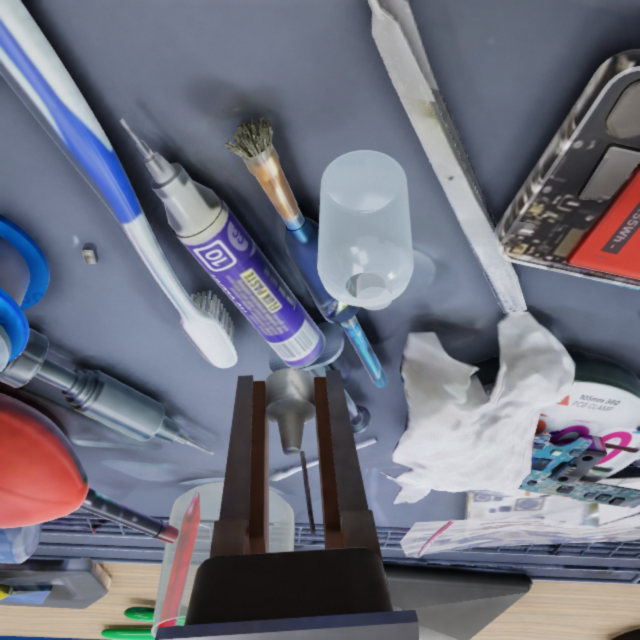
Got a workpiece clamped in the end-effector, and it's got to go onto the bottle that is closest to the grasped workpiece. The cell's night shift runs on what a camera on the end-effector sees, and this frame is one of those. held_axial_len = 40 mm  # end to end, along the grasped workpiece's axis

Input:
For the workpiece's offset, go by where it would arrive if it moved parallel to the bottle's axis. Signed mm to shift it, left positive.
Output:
-22 mm

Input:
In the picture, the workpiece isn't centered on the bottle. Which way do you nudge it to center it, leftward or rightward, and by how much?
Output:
Rightward, 22 mm

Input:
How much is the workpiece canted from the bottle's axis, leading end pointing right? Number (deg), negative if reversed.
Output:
-3

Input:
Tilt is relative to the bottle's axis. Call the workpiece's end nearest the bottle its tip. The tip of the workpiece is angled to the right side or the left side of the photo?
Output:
It is angled to the left side.

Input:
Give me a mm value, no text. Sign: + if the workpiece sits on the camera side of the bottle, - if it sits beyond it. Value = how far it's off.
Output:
-6
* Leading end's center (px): (290,383)
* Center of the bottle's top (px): (374,298)
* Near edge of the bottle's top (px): (375,286)
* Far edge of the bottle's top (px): (373,310)
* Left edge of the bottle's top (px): (356,298)
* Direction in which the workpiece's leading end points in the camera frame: [-0.04, -0.76, 0.64]
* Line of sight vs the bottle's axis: 48°
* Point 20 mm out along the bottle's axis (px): (377,357)
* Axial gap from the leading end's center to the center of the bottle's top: 24 mm
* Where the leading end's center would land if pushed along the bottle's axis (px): (294,313)
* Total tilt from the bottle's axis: 3°
